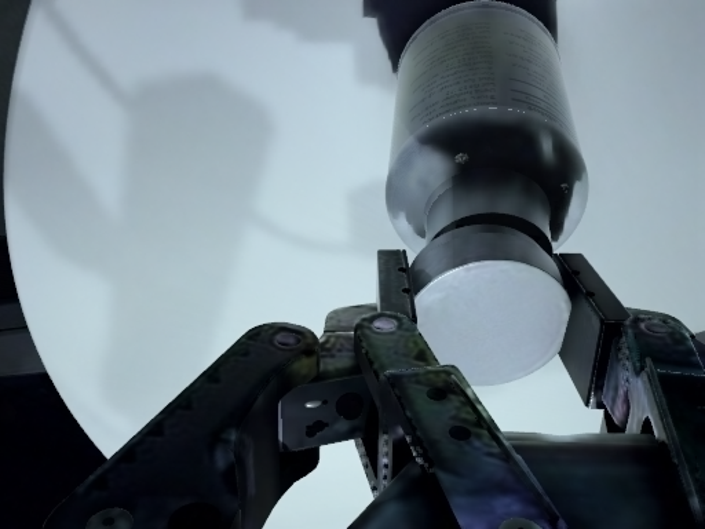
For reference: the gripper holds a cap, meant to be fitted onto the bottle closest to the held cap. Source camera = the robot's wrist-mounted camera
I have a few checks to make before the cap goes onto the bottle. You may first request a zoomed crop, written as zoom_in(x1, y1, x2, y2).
zoom_in(330, 170, 600, 440)
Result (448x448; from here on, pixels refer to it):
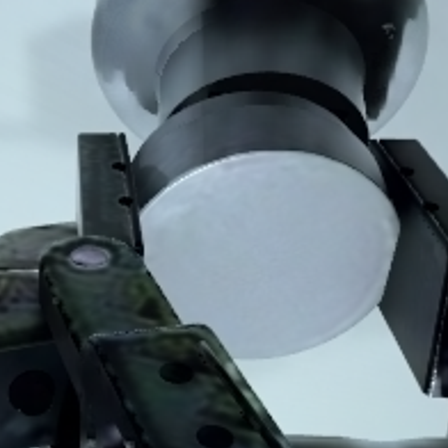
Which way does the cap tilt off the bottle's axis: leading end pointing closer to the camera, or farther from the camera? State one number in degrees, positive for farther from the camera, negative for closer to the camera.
8
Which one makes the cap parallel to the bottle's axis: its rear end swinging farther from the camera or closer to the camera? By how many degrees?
8 deg farther
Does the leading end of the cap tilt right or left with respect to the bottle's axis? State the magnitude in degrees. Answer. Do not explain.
6 deg left
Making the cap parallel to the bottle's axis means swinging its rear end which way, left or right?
Left
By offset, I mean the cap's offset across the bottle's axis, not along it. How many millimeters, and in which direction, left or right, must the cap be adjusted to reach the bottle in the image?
3.0 mm, right
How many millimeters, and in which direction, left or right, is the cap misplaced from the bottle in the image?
3.0 mm, left
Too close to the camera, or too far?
Too far.
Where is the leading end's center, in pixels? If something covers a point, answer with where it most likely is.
(244, 191)
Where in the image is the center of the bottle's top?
(261, 150)
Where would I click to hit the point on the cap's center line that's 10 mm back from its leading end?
(253, 233)
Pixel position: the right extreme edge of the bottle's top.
(370, 144)
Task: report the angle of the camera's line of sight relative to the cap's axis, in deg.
39
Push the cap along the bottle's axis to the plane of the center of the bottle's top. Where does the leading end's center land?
(242, 163)
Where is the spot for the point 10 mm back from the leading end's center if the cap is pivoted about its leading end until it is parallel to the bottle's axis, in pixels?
(246, 241)
